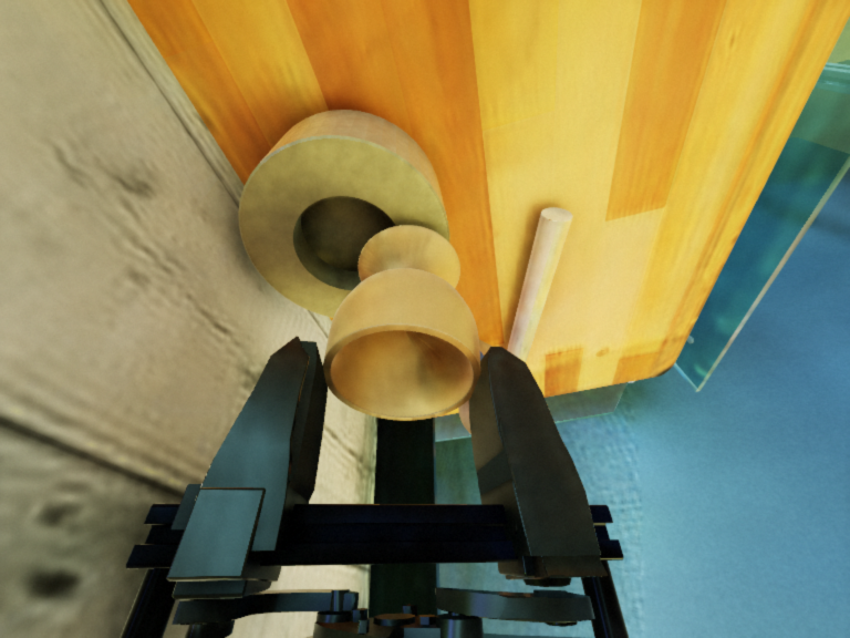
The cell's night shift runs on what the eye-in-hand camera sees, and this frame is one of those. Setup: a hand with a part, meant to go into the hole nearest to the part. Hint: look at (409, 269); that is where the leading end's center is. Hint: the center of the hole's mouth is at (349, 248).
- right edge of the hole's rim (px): (402, 253)
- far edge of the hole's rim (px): (350, 290)
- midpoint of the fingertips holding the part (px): (403, 362)
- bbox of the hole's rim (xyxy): [293, 196, 402, 290]
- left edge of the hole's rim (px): (293, 243)
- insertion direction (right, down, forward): [-0.07, -0.69, 0.72]
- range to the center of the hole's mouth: 13.8 cm
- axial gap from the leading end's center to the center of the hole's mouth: 2.9 mm
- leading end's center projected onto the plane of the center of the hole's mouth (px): (409, 265)
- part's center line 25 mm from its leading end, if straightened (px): (411, 308)
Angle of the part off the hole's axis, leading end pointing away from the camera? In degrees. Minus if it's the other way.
0
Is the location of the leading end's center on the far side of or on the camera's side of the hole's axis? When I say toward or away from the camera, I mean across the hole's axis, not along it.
far side
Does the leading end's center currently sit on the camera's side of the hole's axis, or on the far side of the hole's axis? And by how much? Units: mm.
5.7 mm to the far side
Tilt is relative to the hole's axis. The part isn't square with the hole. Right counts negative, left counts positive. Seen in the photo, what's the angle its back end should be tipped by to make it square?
-4°
